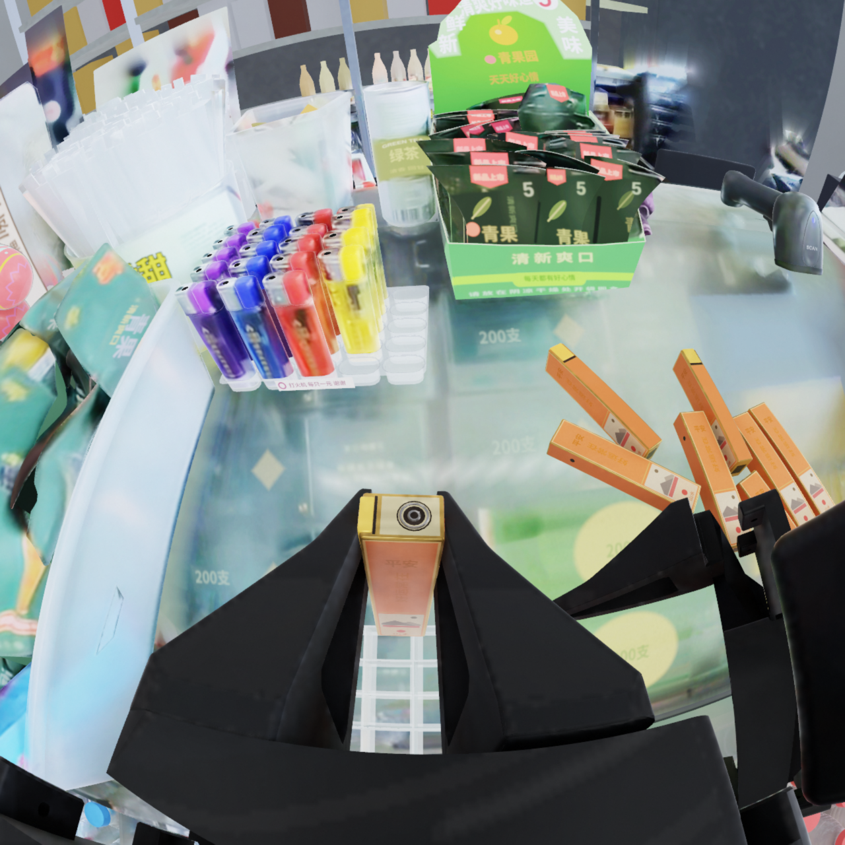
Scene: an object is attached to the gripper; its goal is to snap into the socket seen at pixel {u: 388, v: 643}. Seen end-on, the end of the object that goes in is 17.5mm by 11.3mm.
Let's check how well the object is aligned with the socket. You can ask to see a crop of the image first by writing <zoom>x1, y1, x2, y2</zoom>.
<zoom>340, 550, 490, 700</zoom>
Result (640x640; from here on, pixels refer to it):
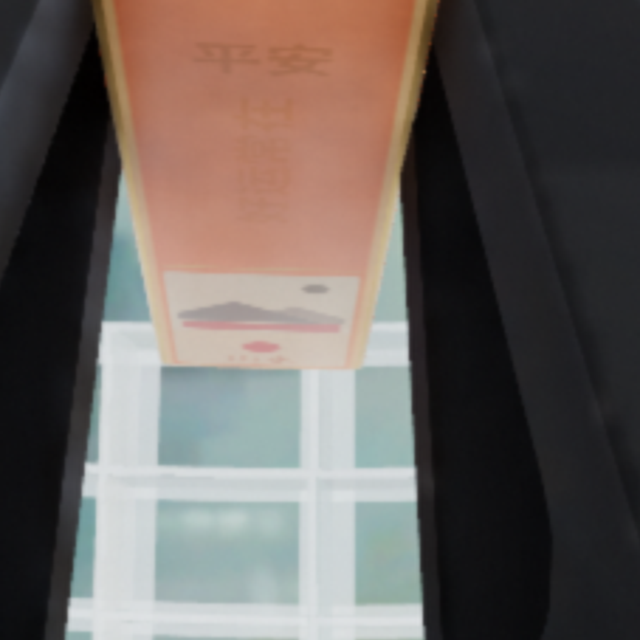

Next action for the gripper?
Swing the object's back end 7° left and 6° down in the image, pivoting on its leading end. Shift the object 6.4 mm left and 6.8 mm down in the image. Then slide it straight in.
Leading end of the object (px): (262, 309)
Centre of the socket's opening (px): (208, 400)
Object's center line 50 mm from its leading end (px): (264, 96)
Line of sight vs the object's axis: 16°
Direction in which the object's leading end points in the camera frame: [-0.04, 0.67, 0.74]
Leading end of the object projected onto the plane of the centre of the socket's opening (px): (278, 330)
